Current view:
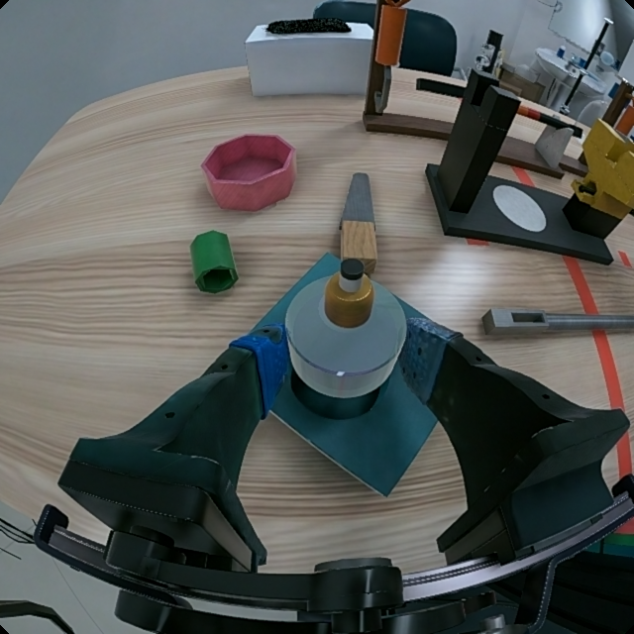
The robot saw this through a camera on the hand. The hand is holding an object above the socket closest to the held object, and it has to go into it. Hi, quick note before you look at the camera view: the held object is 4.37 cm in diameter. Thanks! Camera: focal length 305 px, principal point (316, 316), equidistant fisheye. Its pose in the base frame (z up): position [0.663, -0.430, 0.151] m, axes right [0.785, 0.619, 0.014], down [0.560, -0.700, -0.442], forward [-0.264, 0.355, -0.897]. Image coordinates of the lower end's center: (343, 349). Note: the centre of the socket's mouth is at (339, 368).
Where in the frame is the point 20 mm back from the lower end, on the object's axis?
(346, 321)
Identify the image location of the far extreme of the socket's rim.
(352, 323)
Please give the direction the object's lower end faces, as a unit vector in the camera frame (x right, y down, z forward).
[0.01, 0.58, 0.81]
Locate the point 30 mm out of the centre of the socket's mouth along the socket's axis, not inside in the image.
(346, 343)
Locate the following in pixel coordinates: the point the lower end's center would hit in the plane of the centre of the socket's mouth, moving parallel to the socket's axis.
(341, 356)
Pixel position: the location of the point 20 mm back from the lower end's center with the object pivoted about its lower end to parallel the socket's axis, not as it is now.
(348, 329)
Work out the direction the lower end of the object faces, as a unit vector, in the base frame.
[0.12, -0.11, -0.99]
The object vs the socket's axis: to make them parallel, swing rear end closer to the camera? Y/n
yes
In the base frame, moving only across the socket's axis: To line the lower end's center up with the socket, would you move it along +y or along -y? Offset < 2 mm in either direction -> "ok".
-y
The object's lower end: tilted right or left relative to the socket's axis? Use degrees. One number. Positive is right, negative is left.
4
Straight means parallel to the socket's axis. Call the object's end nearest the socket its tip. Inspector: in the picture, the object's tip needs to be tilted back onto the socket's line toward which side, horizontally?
Left
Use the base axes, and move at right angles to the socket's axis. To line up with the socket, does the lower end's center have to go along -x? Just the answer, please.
no
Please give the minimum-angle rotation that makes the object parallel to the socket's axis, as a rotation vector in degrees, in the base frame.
[6, 7, 0]
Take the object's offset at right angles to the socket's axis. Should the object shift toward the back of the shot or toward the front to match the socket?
Toward the front
